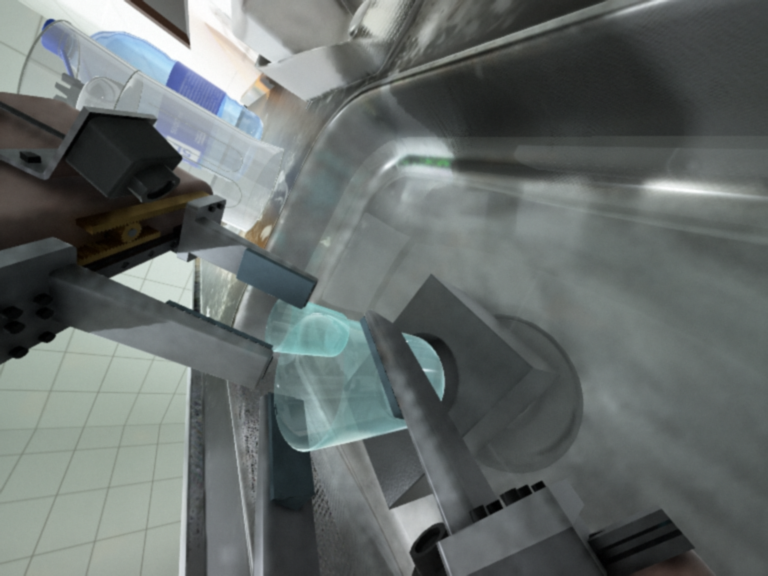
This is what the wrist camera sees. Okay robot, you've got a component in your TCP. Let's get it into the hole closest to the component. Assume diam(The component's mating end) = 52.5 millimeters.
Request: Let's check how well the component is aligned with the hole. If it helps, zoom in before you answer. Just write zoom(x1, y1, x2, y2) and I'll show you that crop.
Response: zoom(270, 280, 510, 520)
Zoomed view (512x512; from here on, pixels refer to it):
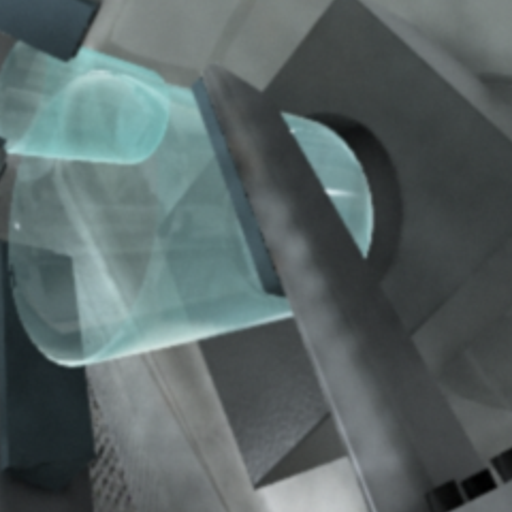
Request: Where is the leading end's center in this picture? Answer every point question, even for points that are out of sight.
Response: [298, 210]
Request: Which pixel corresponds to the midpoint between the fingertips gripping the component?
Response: [125, 177]
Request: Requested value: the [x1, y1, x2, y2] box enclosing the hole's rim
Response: [250, 111, 402, 311]
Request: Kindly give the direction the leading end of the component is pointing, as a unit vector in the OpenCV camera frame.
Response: [0.69, 0.25, 0.68]
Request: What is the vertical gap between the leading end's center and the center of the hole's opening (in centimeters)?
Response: 0.4 cm
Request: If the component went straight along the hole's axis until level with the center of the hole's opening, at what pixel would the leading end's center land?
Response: [306, 211]
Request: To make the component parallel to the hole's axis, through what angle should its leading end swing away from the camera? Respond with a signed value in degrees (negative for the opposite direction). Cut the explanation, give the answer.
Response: -1
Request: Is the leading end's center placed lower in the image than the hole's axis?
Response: Yes
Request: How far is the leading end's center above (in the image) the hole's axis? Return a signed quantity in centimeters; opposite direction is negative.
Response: -0.2
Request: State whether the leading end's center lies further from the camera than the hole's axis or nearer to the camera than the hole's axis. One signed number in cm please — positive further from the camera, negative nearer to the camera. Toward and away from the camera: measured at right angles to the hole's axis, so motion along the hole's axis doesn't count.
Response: 0.4
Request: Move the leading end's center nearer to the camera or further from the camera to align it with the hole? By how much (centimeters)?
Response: Nearer, 0.4 cm
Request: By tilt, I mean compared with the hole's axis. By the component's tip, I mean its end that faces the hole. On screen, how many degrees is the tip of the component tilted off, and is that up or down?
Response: 3°, up
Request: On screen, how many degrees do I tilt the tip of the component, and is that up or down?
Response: 3°, down
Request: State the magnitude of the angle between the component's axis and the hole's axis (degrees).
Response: 3 deg
